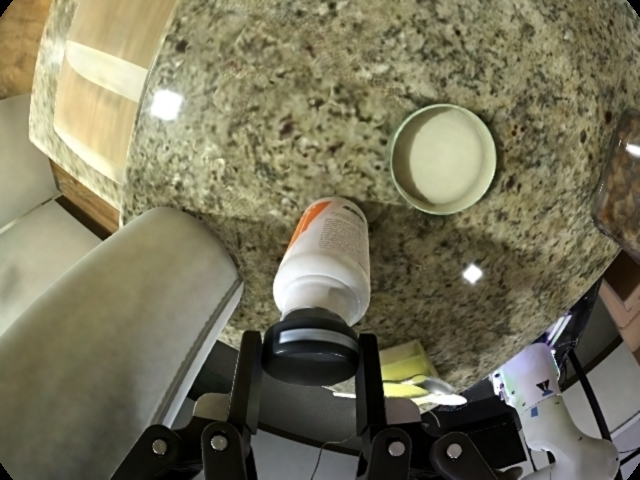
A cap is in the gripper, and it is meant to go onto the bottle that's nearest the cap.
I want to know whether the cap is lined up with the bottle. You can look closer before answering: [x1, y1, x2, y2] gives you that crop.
[220, 260, 370, 410]
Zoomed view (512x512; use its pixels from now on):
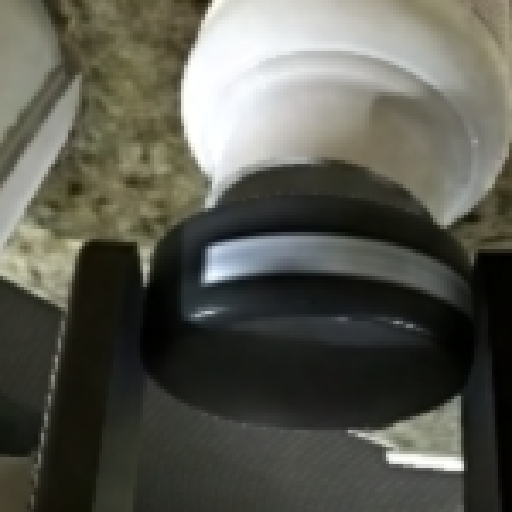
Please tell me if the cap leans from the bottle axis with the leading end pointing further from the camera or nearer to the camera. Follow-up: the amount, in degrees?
9° nearer
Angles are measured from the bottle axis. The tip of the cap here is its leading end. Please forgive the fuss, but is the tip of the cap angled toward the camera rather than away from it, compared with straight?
Yes
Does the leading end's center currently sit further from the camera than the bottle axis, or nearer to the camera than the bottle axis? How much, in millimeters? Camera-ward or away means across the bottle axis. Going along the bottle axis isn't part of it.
0.3 mm nearer
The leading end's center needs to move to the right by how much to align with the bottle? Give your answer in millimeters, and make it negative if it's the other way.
0.3
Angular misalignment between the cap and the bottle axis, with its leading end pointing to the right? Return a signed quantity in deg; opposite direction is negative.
-9
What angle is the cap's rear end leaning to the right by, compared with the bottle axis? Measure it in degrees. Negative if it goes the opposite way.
9
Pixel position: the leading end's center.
x=311, y=279
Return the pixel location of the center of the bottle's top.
x=320, y=243
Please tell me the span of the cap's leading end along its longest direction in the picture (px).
321
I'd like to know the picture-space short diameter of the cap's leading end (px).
154
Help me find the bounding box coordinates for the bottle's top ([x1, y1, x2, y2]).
[202, 157, 441, 314]
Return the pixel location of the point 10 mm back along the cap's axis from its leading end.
x=309, y=350
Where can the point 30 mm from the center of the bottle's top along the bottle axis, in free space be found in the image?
x=279, y=442
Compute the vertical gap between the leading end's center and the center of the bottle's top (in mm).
6.4
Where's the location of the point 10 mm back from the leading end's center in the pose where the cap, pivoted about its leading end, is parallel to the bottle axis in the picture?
x=297, y=343
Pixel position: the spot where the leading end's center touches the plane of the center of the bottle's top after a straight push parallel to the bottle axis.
x=318, y=241
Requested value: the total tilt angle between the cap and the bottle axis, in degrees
12
